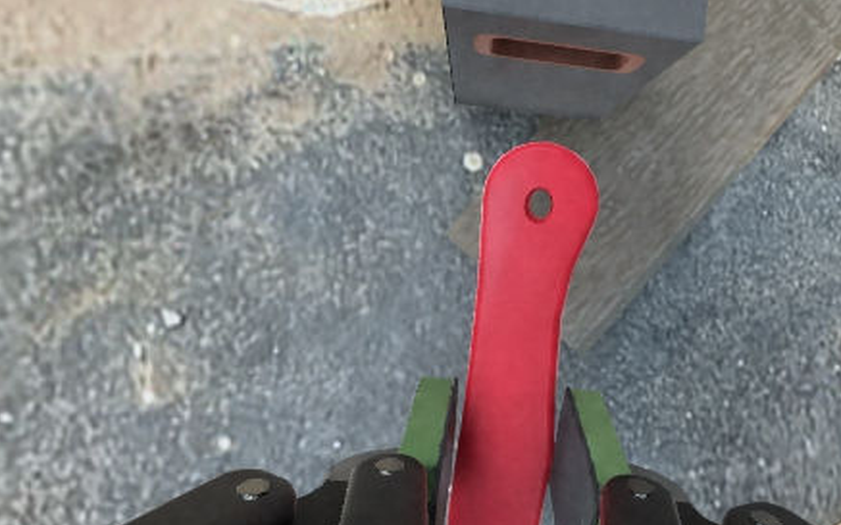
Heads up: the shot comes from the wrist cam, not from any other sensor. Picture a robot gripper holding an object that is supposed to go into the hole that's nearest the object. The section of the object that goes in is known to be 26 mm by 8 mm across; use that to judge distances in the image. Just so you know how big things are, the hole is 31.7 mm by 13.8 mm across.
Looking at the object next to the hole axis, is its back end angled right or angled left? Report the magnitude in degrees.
left, 1.8°
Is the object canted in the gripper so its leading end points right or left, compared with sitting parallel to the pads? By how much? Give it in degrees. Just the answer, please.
right, 1.2°
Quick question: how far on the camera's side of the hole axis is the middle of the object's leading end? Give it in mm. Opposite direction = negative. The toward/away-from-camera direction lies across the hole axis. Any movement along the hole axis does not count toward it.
2.8
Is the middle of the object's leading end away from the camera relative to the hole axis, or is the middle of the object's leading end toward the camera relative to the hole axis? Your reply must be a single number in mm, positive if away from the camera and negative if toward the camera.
-2.8
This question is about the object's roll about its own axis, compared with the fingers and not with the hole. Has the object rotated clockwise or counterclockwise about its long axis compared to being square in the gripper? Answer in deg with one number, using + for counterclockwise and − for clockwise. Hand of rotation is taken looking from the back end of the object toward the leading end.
9.9
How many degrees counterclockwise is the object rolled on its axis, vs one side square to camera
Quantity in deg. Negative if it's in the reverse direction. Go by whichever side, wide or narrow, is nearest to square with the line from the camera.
5.7
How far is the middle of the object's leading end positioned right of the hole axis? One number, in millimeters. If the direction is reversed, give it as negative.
0.2
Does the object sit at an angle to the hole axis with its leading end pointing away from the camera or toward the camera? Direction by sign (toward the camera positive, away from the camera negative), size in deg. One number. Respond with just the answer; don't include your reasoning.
6.3
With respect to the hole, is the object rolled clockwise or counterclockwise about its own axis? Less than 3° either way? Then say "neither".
counterclockwise
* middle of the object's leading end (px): (549, 142)
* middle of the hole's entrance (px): (558, 54)
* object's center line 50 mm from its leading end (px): (519, 360)
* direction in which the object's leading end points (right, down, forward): [0.14, -0.99, -0.06]
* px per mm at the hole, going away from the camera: 1.2
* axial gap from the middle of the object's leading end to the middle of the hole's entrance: 20.7 mm
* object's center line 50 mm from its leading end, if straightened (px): (525, 368)
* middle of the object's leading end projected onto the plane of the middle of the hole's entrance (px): (559, 51)
